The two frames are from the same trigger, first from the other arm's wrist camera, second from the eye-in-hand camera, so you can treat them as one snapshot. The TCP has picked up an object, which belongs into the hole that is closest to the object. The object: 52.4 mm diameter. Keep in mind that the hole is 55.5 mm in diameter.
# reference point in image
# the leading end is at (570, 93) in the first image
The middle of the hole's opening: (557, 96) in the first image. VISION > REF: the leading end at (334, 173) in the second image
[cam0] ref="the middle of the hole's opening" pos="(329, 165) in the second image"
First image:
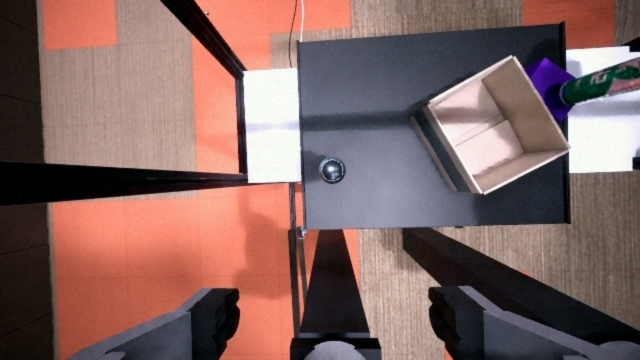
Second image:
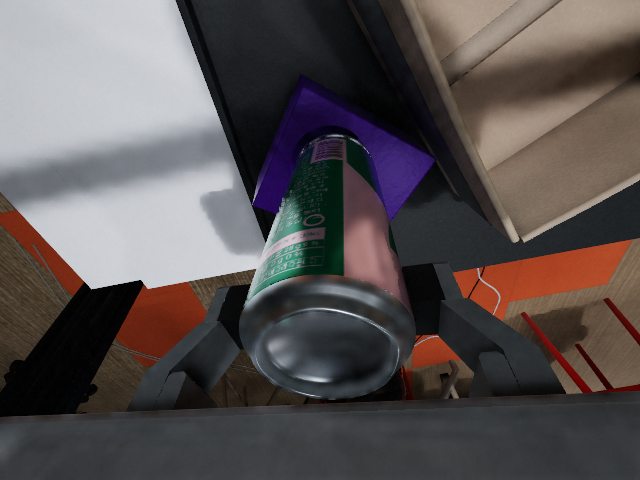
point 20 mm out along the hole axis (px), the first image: (568, 92)
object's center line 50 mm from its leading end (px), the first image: (608, 82)
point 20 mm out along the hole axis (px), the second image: (332, 176)
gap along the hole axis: 24 mm
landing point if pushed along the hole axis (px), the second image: (330, 160)
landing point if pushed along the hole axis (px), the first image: (556, 98)
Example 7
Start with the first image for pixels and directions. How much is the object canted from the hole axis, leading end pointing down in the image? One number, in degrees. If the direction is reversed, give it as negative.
-5
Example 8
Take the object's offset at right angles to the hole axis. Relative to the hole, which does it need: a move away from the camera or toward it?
away
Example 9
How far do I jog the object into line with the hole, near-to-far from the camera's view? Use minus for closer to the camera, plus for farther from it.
+3 mm
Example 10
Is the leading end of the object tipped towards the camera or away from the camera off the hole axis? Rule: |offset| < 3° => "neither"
towards
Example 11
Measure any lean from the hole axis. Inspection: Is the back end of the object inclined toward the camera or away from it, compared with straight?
The back end is inclined 7° away from the camera.
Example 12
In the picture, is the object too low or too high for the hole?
It's too low in the picture.
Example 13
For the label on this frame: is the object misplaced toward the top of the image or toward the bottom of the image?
Bottom
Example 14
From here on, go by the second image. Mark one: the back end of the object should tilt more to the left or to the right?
right
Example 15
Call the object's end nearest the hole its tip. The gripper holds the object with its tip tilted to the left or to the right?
The tip is tilted to the right.
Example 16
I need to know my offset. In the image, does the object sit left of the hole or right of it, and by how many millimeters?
Right of it, 2 mm
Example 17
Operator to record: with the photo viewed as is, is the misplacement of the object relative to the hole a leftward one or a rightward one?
Rightward
